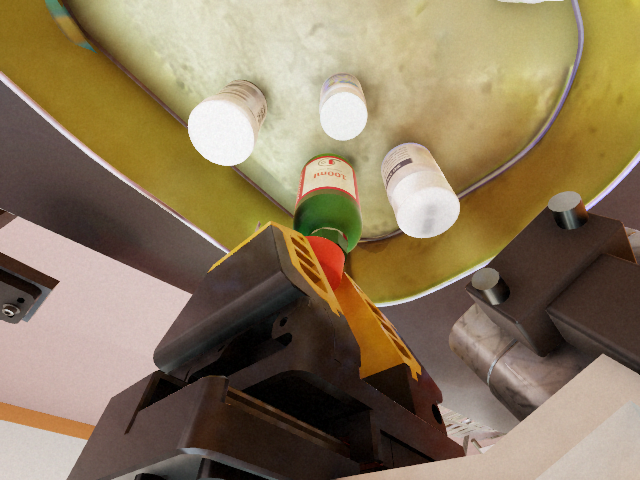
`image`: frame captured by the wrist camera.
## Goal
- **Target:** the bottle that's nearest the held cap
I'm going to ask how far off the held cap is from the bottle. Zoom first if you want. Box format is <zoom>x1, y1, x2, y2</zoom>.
<zoom>240, 220, 340, 320</zoom>
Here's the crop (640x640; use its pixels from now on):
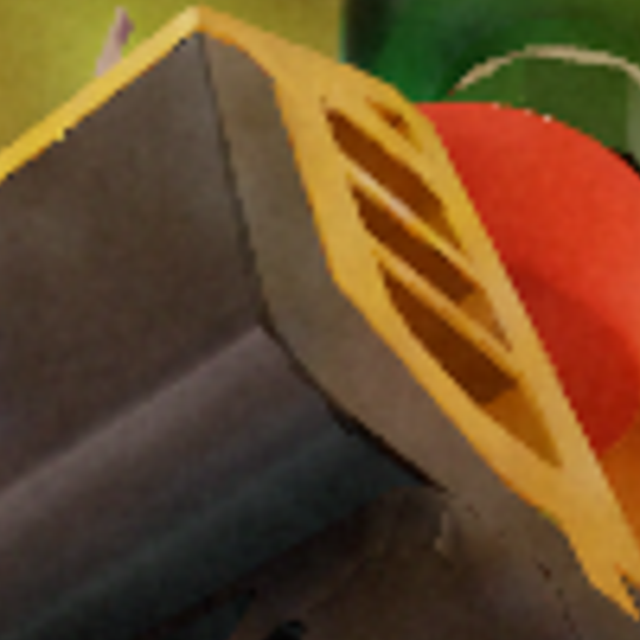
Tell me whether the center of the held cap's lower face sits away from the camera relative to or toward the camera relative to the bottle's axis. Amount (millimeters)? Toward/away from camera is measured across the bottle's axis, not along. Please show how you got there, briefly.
Leading end at (493,224), bottle at (550,242)
Gap along the axis ≈ 4.8 mm
Pushed straight on, it lands at (495,183)
Its miss has a component of 56.9 px toward the camera
Scale that way ≈ 9.49 px/mm
Offset = 56.9 / 9.49 = 6.0 mm
So: 6.0 mm toward
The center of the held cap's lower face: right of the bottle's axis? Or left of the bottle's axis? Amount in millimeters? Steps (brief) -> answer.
Leading end at (493,224), bottle at (550,242)
Gap along the axis ≈ 4.8 mm
Pushed straight on, it lands at (495,183)
Its miss has a component of 57.6 px left
Scale that way ≈ 12.6 px/mm
Offset = 57.6 / 12.6 = 4.6 mm
So: 4.6 mm left
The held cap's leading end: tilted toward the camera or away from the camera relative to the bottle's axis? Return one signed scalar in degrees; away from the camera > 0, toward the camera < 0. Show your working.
If it were straight, the held cap would be seen about 42° from end-on
It's seen about 50° from end-on
Its back end leans 50 - 42 = 8° away from the camera, so its leading end points toward the camera
So: -8
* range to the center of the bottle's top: 15.9 cm
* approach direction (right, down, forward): [0.03, -0.63, 0.78]
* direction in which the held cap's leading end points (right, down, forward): [0.19, -0.71, 0.68]
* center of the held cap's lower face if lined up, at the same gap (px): (550,283)
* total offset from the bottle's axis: 7.5 mm
